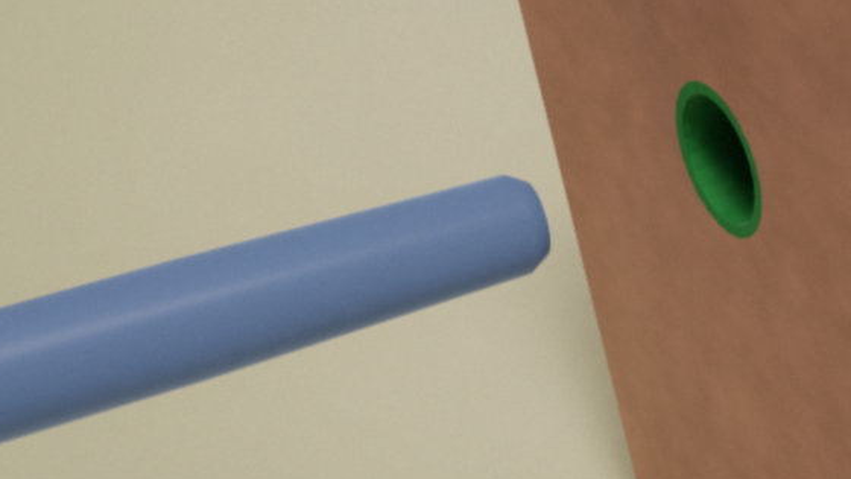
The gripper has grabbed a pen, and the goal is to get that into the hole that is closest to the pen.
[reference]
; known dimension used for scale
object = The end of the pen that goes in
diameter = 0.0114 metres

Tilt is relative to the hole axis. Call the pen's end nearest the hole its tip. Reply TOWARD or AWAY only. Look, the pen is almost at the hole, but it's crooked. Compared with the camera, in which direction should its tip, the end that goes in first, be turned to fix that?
AWAY
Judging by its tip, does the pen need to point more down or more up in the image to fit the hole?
up
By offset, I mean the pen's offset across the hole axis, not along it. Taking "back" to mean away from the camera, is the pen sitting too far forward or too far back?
too far back
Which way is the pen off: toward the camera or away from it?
Away from the camera, 10 mm.
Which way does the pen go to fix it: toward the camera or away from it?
Toward the camera, 10 mm.
